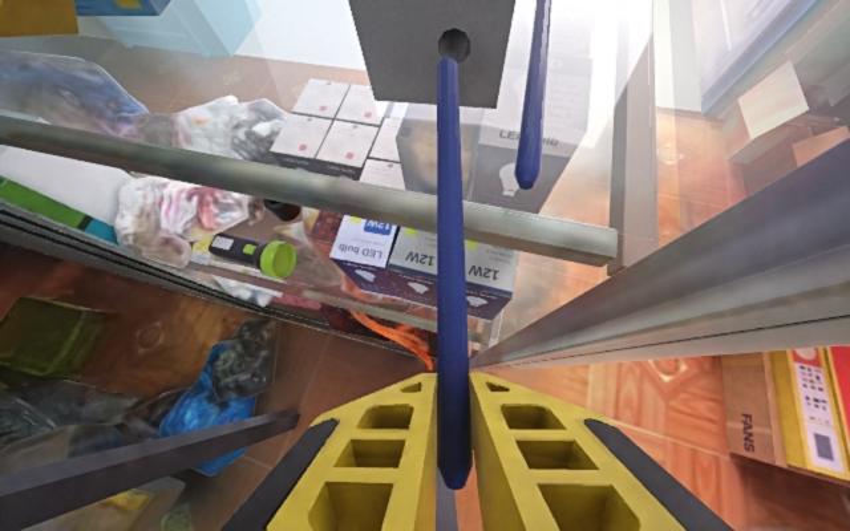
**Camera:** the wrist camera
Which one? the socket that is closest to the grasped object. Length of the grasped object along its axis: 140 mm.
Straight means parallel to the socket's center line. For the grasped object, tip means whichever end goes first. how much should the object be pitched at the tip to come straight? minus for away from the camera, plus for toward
-9°
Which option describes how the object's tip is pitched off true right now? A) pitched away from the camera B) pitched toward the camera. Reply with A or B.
B
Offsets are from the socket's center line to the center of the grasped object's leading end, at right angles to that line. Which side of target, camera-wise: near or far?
Near.
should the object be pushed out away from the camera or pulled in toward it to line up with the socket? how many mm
pushed out away from the camera, 5.2 mm
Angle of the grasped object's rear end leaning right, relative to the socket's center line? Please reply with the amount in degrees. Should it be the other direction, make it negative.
12
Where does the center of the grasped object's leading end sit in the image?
(447, 67)
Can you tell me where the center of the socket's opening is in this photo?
(454, 47)
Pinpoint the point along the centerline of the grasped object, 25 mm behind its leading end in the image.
(448, 127)
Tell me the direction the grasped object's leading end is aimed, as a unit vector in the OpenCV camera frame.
[0.00, -0.99, 0.17]
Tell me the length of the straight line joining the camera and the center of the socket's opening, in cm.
15.0 cm
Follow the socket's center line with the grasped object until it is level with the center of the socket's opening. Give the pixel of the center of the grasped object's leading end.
(455, 33)
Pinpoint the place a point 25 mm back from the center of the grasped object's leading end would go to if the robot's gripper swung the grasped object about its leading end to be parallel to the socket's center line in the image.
(435, 116)
